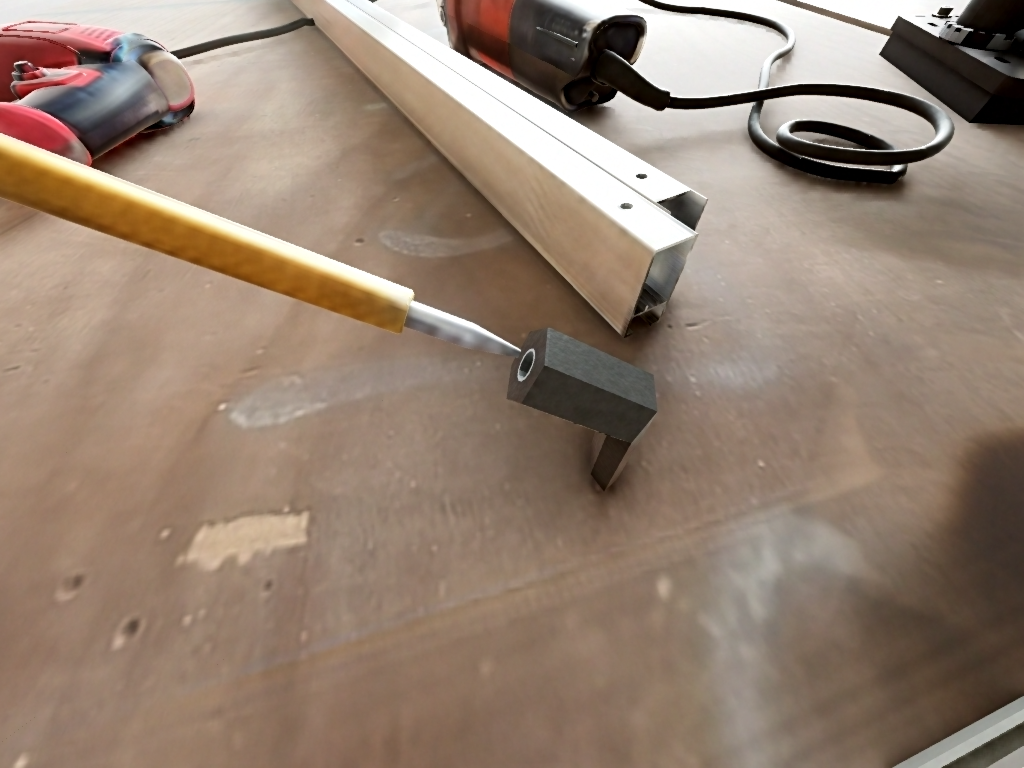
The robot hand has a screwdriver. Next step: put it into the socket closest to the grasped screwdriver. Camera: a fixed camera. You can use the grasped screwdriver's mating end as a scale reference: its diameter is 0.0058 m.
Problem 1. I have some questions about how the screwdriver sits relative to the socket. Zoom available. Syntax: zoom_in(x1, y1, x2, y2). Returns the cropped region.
zoom_in(330, 220, 550, 440)
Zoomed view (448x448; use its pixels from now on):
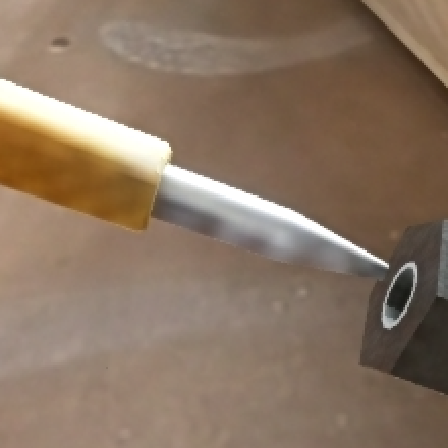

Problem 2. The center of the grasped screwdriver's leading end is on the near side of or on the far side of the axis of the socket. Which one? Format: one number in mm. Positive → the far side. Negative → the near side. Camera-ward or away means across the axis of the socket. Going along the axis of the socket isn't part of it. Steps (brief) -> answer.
Leading end at (384, 272), socket at (399, 295)
Gap along the axis ≈ 2.3 mm
Pushed straight in, it lands at (402, 279)
Its miss has a component of 2.9 px to the far side
Scale that way ≈ 3.09 px/mm
Offset = 2.9 / 3.09 = 0.9 mm
Answer: 0.9

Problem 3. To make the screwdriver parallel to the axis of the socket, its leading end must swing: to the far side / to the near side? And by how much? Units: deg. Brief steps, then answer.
If it were straight, the screwdriver would be seen about 71° from end-on
It's seen about 75° from end-on
Its back end leans 75 - 71 = 4° to the far side, so its leading end points to the near side
Answer: Far side, 4°

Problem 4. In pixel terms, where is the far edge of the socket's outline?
(389, 290)

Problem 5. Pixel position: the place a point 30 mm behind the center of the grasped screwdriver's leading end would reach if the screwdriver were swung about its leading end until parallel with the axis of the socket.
(118, 162)
